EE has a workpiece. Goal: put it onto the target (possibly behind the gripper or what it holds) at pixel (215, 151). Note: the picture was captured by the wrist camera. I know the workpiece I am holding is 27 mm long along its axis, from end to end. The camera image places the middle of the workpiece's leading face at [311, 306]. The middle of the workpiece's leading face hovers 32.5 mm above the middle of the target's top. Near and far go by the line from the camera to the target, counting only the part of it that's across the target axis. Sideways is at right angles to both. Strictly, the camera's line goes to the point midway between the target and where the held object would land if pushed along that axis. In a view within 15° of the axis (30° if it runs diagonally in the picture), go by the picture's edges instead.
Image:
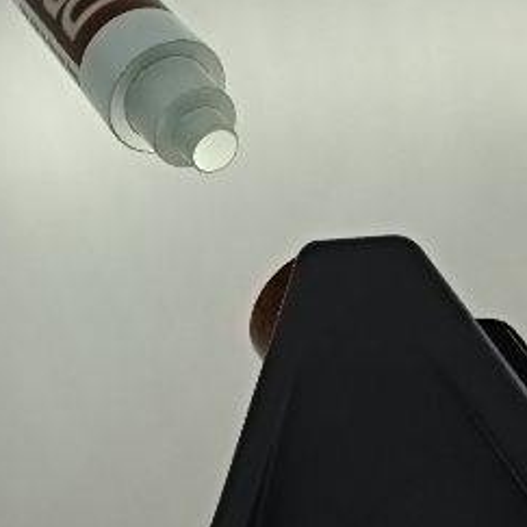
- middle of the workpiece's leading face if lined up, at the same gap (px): [351, 299]
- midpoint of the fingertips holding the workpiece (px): [410, 282]
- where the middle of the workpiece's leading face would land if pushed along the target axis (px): [179, 155]
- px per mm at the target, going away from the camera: 6.2
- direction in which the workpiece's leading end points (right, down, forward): [-0.49, -0.40, 0.77]

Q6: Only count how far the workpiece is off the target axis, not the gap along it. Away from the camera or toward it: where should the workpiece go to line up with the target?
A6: Away from it

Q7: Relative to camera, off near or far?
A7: Near
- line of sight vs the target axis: 40 degrees
